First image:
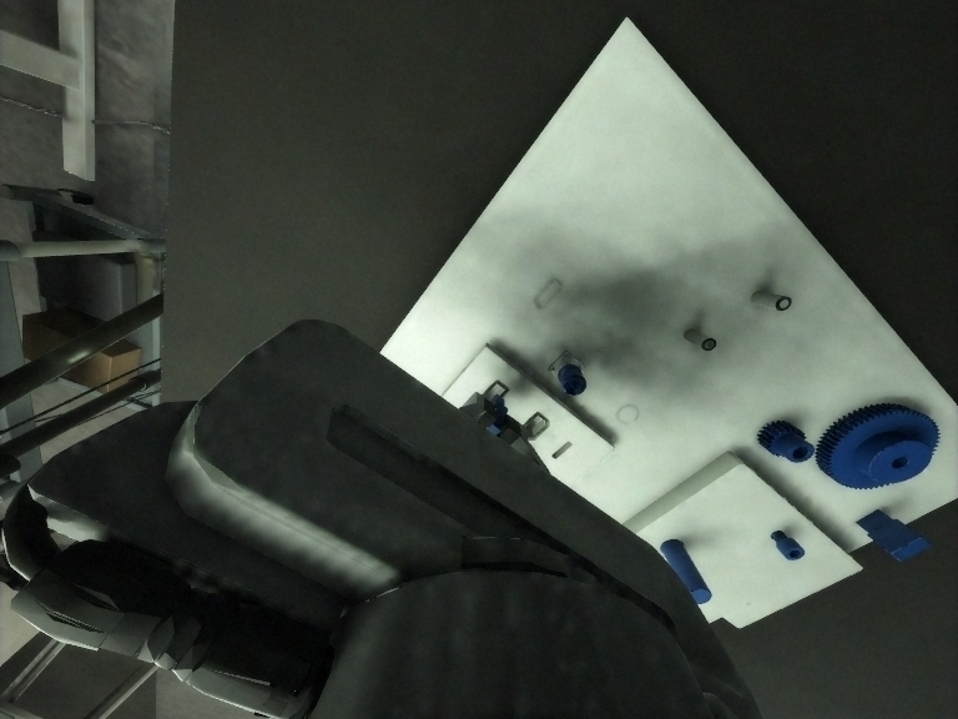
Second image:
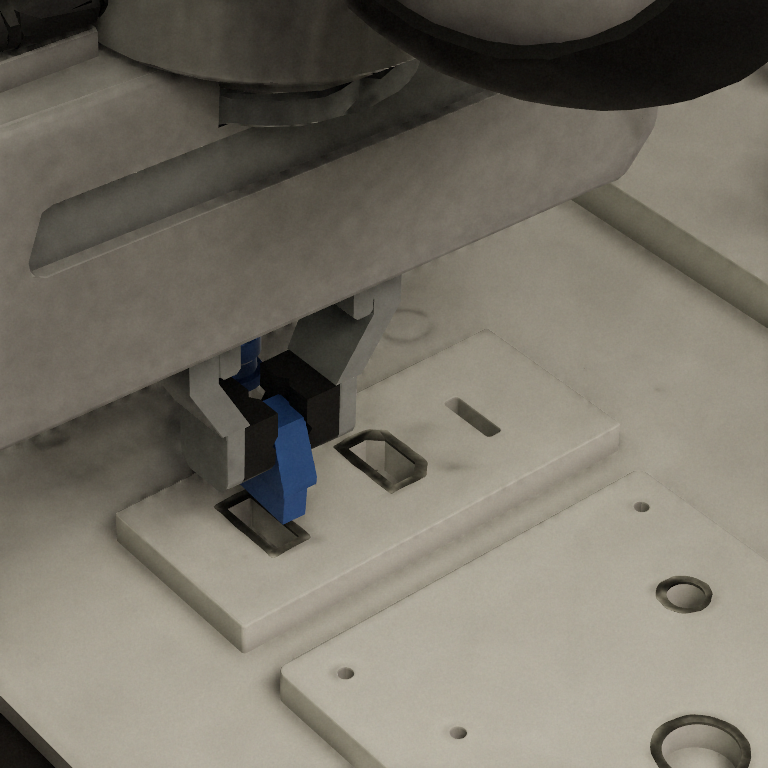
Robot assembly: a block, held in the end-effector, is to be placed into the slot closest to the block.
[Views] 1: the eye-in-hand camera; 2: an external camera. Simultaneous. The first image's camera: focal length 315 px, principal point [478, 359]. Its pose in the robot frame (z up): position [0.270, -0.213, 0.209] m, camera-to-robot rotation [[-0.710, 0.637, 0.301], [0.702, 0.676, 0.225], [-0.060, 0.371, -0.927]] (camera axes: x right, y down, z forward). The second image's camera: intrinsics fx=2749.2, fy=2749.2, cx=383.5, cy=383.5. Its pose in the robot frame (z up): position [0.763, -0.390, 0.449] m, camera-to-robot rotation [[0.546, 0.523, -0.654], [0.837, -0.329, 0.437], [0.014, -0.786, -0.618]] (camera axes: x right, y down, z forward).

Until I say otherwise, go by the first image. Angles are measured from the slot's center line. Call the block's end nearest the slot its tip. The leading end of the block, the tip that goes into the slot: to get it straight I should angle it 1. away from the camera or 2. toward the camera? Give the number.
1
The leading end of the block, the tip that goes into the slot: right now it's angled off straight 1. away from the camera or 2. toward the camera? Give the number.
2
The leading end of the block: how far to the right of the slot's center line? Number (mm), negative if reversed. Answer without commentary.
-0.2
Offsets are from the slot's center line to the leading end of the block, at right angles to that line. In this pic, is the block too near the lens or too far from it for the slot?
Too far
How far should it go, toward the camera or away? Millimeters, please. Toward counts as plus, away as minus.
+2.1 mm
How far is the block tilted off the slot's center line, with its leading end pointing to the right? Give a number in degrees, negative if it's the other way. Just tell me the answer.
+0.8
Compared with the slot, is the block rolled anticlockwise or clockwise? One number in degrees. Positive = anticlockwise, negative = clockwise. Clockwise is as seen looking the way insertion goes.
-1.1
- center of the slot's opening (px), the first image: [492, 396]
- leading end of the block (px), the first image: [491, 405]
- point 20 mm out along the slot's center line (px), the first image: [491, 412]
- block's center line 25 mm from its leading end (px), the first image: [489, 430]
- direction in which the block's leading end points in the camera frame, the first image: [0.07, -0.43, 0.90]
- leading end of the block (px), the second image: [270, 497]
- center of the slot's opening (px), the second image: [262, 522]
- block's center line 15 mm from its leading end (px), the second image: [273, 449]
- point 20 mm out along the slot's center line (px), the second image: [261, 456]
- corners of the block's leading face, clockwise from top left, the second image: [236, 480], [258, 470], [305, 514], [282, 524]
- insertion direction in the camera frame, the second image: [-0.01, 0.79, 0.62]
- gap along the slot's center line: 8.2 mm
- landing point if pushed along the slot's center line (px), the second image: [271, 523]
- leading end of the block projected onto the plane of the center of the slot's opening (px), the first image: [491, 399]
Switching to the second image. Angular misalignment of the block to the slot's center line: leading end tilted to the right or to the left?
left
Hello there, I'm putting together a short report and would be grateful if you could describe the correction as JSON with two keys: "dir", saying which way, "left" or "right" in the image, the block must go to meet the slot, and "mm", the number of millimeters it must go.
{"dir": "left", "mm": 2.0}
